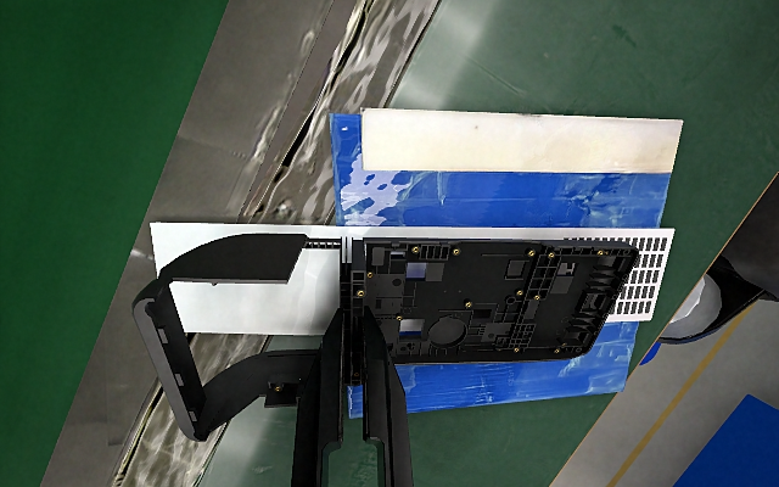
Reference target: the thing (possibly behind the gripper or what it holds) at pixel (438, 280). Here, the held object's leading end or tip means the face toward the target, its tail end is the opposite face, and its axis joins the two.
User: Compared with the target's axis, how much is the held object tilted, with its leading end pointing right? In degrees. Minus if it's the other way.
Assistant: 1

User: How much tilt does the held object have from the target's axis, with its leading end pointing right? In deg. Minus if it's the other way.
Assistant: 1

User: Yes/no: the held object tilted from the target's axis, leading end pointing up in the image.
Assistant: yes

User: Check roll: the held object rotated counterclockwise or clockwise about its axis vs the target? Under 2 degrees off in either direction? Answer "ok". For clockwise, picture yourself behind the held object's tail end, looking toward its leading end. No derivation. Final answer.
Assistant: ok

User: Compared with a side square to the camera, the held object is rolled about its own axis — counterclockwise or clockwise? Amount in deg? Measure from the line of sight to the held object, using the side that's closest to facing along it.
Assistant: clockwise, 26 degrees

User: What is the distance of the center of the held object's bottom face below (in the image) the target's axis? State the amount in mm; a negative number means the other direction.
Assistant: 3

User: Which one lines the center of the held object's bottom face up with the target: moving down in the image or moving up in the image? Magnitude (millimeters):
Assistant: up, 3 mm

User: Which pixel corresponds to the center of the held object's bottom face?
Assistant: (437, 298)

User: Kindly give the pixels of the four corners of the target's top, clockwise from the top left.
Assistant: (147, 222), (675, 228), (651, 323), (165, 340)

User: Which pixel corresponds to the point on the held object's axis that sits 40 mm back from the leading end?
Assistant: (460, 356)

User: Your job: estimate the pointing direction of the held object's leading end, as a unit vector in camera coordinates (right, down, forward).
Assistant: [-0.11, -0.45, 0.89]

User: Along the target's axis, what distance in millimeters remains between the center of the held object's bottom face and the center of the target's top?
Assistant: 19 mm

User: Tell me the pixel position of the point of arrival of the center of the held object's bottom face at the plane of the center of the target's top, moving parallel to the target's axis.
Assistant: (428, 285)

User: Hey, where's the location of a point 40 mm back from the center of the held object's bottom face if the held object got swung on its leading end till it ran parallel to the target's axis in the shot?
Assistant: (464, 337)

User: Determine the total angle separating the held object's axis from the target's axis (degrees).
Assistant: 14 degrees
